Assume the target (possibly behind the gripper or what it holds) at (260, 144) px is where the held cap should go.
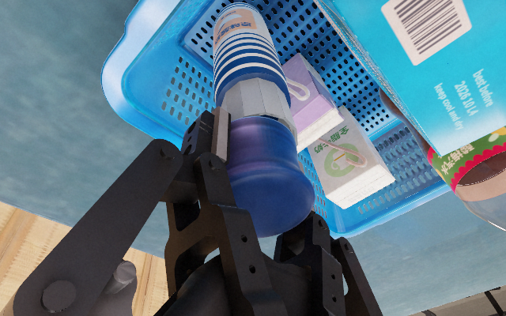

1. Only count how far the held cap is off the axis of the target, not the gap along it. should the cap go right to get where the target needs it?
yes

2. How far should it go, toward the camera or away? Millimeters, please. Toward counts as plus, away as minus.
+3.1 mm

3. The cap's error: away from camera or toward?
Away from the camera.

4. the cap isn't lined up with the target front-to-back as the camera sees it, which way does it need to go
forward, toward the camera
